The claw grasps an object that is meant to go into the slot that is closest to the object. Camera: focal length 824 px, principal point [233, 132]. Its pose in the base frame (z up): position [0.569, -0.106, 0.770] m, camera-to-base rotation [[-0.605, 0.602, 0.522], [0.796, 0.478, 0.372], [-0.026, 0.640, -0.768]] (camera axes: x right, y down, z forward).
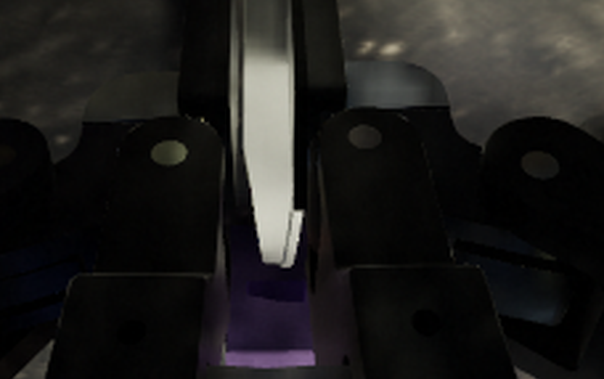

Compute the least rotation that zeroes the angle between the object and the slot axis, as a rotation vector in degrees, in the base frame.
[2, -3, 1]
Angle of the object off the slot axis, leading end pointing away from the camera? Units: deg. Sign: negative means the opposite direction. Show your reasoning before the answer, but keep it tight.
Leading end at [277, 261]
50 mm back along its center line: [278, 83]
If it were straight, that would be at [274, 73]
The difference has a component of 9.6 px towards the camera
At about 3.35 px/mm, that's 9.6 / 3.35 = 2.9 mm
Its rear end leans asin(2.9 / 50) = 3° that way, so its leading end points away from the camera
Answer: +3
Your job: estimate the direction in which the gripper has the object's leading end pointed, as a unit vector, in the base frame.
[0.77, 0.63, -0.06]
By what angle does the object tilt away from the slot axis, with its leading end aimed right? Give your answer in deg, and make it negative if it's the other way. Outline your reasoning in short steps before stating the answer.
Leading end at [277, 261]
50 mm back along its center line: [278, 83]
If it were straight, that would be at [274, 73]
The difference has a component of 3.7 px right
At about 5.68 px/mm, that's 3.7 / 5.68 = 0.7 mm
Its rear end leans asin(0.7 / 50) = 1° that way, so its leading end points left
Answer: -1
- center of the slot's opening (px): [275, 290]
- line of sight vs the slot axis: 39°
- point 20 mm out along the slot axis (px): [274, 228]
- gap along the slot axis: 9.5 mm
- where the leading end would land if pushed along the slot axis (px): [278, 289]
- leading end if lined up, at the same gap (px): [275, 262]
